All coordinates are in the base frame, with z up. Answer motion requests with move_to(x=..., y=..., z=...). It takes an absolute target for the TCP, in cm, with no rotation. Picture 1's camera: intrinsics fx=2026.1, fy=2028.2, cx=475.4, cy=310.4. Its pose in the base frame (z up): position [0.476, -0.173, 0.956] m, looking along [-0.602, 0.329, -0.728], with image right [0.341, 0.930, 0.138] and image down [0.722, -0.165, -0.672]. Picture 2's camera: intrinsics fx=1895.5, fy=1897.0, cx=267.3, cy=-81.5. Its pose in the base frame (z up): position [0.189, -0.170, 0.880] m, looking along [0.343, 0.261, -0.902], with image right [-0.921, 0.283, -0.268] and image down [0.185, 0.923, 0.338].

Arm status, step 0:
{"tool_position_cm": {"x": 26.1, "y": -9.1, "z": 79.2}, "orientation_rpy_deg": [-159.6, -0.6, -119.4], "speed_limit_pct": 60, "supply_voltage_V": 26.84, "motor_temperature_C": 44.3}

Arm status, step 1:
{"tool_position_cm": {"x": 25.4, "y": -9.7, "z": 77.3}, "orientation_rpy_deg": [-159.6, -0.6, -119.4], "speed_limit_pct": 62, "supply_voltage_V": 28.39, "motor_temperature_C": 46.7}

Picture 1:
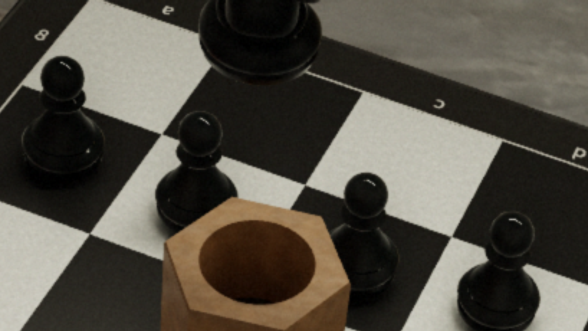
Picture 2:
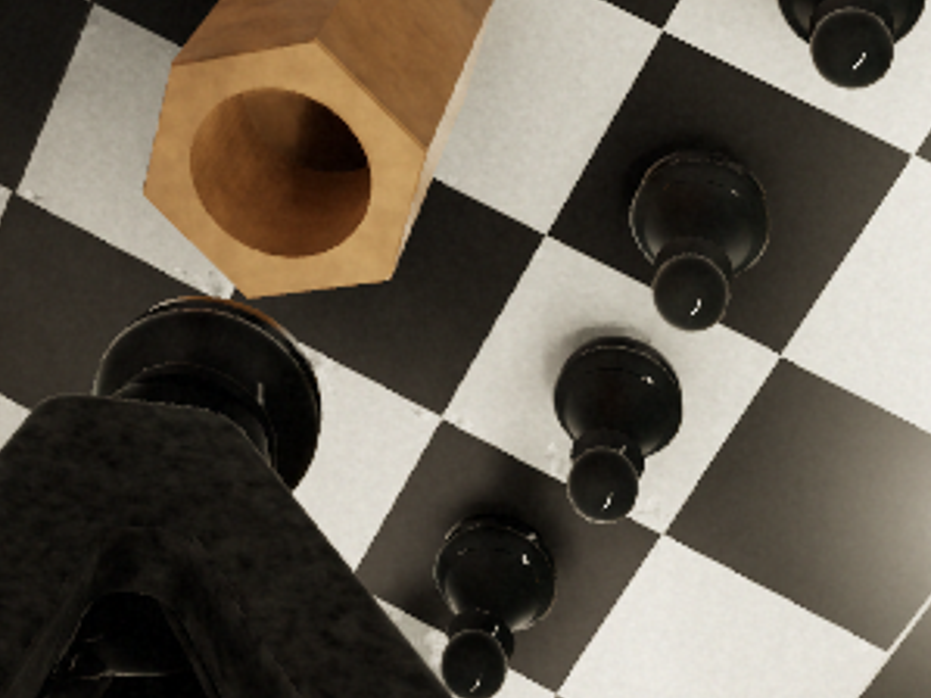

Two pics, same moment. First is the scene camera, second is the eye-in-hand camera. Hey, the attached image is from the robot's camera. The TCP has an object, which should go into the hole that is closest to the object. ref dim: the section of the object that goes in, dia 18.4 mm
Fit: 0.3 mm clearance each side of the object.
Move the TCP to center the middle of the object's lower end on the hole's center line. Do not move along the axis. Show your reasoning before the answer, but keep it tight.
Now at {"x": 25.4, "y": -9.7, "z": 77.3}
Move by {"x": 0.6, "y": 0.1, "z": 0.0}
x: 25.4 + 0.6 = 26.0
y: -9.7 + 0.1 = -9.6
z: 77.3 + 0.0 = 77.3
So: move_to(x=26.0, y=-9.6, z=77.3)
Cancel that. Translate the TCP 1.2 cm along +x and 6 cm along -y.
move_to(x=26.6, y=-15.7, z=77.3)
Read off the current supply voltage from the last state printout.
28.39 V
